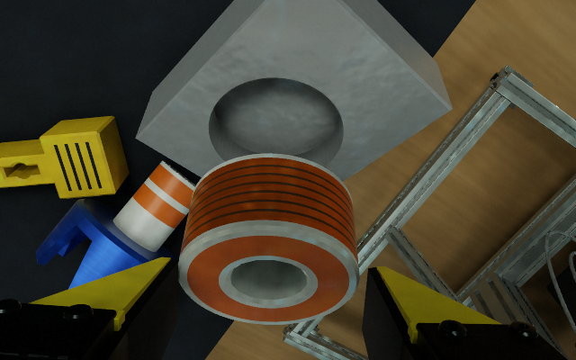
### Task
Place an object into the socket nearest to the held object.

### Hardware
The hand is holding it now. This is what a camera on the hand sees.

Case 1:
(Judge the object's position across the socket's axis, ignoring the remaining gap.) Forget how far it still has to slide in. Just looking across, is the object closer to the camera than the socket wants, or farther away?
closer

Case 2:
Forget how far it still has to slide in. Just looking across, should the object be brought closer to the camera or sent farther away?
farther away

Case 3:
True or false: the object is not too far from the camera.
True
